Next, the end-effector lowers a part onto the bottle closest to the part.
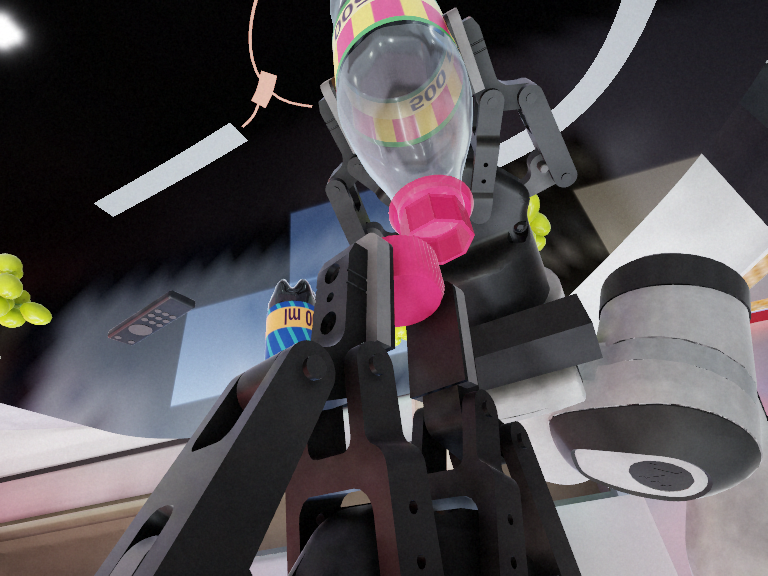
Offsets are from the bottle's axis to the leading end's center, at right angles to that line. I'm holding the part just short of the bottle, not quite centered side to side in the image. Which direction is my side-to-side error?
Leftward.

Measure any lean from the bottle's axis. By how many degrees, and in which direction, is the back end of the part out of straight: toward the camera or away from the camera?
4°, toward the camera

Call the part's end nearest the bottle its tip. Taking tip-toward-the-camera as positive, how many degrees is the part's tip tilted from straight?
-4 degrees
